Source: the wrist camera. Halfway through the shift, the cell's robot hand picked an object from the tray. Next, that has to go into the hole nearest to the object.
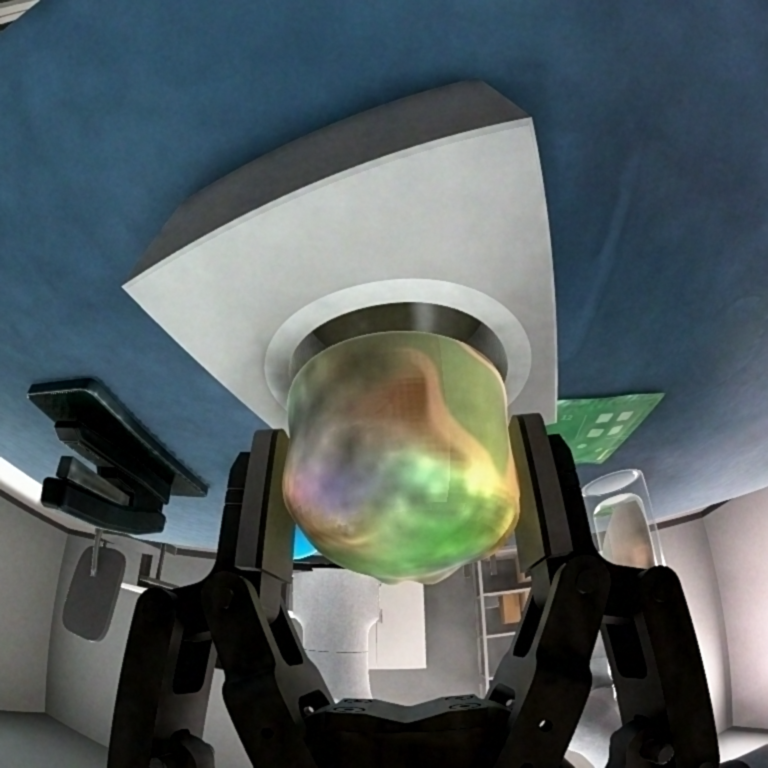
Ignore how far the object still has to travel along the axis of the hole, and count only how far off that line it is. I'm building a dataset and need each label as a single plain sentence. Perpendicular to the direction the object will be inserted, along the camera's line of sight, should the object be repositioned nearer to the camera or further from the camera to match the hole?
It should be repositioned nearer to the camera.
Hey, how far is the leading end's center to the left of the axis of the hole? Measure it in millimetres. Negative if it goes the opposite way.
0.9
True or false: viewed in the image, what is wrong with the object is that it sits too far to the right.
False
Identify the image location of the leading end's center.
(396, 399)
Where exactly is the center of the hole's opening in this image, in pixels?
(398, 383)
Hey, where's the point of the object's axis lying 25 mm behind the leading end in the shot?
(399, 479)
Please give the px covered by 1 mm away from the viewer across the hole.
2.1
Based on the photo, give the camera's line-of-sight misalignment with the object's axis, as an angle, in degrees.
55
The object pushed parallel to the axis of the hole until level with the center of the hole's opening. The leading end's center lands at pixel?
(395, 392)
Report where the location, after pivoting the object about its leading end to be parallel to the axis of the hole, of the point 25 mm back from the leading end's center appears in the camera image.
(398, 479)
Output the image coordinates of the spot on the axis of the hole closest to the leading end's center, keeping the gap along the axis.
(398, 390)
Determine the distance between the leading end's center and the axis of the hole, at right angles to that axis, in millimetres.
4.6
